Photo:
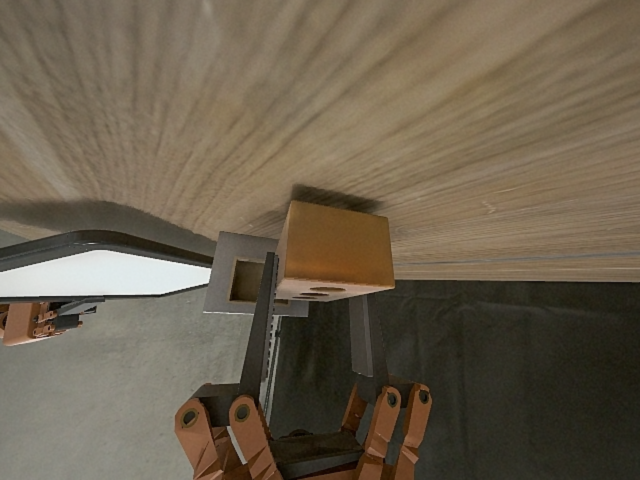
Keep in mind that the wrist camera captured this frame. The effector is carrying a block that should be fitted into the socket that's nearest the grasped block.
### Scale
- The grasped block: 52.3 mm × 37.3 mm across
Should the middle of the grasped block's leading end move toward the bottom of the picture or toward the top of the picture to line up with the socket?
down
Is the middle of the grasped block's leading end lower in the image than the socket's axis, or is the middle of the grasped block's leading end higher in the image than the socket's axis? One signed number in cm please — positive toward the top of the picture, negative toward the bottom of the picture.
0.20
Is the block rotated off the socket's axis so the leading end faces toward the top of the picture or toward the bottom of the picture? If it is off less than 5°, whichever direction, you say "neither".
down
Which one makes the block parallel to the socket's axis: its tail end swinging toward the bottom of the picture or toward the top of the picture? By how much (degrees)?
7° down
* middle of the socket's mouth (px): (262,281)
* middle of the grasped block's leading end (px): (300,278)
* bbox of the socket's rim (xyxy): [229, 258, 292, 304]
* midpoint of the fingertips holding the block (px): (317,259)
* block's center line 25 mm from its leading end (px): (307,273)
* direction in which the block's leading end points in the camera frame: [-0.29, 0.34, 0.90]
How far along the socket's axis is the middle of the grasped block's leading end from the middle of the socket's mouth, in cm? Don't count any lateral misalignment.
Unclear from nearly end-on: about 1.80 to 4.10 cm. A side view would settle it.
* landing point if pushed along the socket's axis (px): (294,280)
